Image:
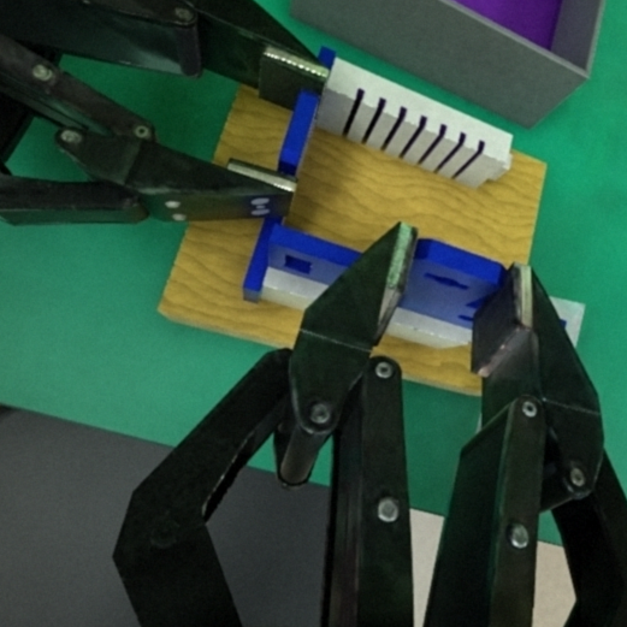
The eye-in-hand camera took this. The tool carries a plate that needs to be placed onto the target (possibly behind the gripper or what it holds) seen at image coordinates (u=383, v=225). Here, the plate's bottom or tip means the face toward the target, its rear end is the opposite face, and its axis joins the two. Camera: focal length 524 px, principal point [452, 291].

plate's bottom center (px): [404, 301]
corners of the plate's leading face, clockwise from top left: [273, 251], [522, 331], [519, 345], [268, 267]
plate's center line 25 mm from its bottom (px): [422, 289]
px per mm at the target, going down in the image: 2.1
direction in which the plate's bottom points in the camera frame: [-0.32, 0.18, 0.93]
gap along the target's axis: 37.2 mm
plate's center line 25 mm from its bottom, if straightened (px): [425, 291]
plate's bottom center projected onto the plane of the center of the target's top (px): [381, 312]
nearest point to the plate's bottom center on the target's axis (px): [406, 199]
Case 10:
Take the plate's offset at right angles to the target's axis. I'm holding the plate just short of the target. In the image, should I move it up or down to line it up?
up
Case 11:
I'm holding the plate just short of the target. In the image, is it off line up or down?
down
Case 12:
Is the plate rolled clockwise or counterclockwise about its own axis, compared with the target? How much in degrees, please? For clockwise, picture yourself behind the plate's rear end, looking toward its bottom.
1° clockwise
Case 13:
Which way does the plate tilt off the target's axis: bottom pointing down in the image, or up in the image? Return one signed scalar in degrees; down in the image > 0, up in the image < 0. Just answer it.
1
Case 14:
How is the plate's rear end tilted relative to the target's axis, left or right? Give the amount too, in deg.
2° left
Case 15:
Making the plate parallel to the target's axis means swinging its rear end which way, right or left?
right
